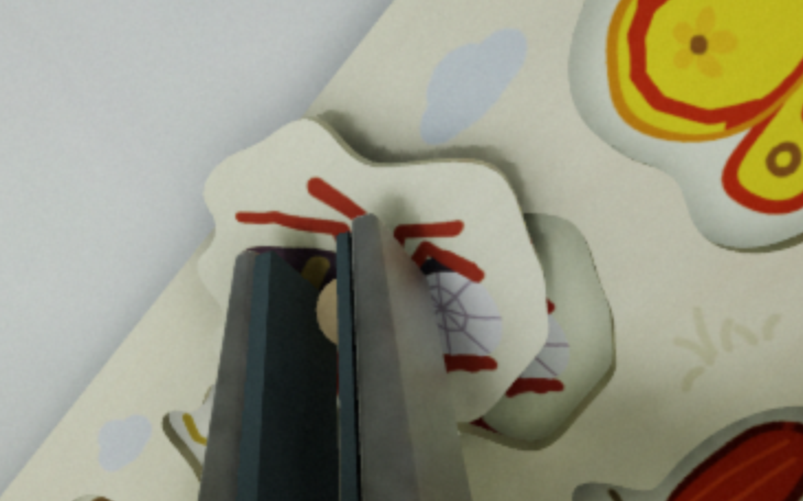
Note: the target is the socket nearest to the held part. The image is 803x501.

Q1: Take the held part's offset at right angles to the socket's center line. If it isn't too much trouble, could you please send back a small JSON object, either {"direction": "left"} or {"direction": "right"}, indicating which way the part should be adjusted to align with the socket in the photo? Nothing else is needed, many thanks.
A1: {"direction": "right"}
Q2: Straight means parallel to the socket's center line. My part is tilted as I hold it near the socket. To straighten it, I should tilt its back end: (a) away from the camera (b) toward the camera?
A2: b
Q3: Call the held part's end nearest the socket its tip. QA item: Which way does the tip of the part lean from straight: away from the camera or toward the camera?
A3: The tip leans 4° toward the camera.
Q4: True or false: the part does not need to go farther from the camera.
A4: False
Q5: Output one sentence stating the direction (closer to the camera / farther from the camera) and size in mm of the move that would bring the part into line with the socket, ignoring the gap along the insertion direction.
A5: Move it 6 mm farther from the camera.
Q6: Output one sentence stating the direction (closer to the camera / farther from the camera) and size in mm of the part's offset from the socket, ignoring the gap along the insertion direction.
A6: The part is 6 mm closer to the camera.
